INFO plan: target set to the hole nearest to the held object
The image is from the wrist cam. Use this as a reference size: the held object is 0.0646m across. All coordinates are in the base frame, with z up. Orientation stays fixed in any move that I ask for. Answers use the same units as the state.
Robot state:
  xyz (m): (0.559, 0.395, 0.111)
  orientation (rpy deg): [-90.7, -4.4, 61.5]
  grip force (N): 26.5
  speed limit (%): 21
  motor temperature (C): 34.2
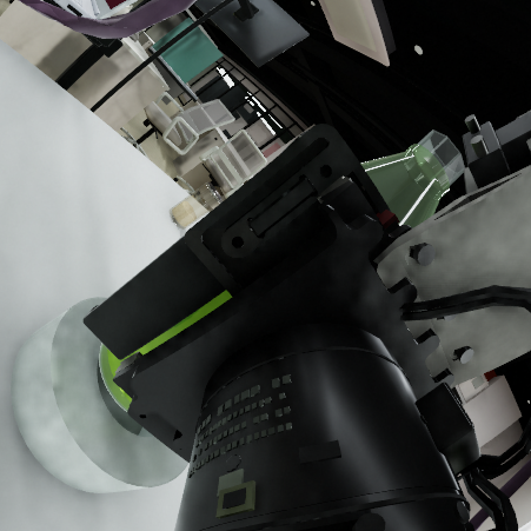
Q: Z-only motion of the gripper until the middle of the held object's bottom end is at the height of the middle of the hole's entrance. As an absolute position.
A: (0.559, 0.395, 0.107)

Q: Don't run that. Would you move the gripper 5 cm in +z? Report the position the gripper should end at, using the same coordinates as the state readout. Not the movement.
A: (0.559, 0.395, 0.161)
